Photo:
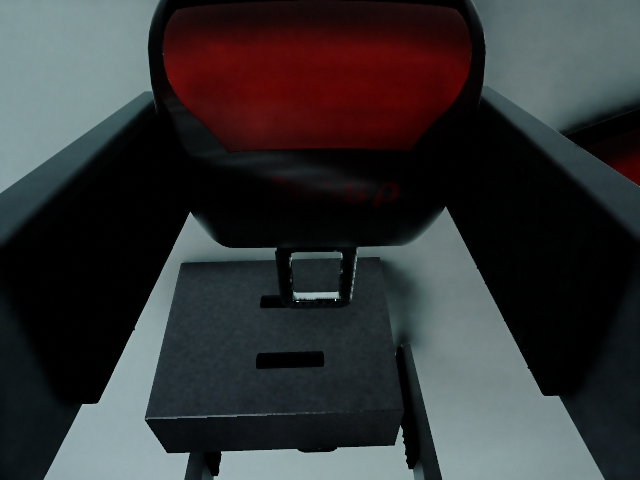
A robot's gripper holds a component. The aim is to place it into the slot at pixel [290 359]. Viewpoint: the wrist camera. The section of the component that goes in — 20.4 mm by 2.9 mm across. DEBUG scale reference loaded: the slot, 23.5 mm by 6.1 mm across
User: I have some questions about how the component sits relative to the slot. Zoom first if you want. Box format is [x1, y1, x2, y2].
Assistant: [150, 60, 480, 390]
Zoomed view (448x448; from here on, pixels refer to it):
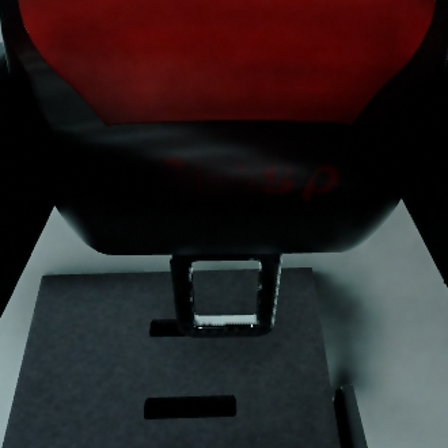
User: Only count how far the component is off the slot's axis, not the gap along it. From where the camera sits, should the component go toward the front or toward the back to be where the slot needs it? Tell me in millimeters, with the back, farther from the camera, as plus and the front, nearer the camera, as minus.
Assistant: +1 mm
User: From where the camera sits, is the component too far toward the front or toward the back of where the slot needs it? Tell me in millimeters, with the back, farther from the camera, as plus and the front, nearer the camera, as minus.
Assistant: -1 mm
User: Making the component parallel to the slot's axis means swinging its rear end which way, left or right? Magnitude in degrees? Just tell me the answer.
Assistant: 1° left
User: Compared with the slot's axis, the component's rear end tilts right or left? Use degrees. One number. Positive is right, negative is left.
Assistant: 1
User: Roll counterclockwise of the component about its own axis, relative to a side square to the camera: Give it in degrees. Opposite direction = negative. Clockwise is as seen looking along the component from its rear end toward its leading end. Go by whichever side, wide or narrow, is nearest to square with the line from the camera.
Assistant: 1
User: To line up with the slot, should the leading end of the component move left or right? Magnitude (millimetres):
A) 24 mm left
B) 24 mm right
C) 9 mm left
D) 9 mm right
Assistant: C
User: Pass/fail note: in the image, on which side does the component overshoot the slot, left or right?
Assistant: Right
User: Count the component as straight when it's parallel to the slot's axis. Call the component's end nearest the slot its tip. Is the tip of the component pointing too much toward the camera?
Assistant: No
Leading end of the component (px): (225, 332)
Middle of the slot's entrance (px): (190, 407)
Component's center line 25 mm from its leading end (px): (225, 265)
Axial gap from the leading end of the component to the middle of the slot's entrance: 33 mm
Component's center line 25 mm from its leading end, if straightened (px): (223, 254)
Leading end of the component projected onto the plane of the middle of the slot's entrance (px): (227, 408)
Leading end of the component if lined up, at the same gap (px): (181, 331)
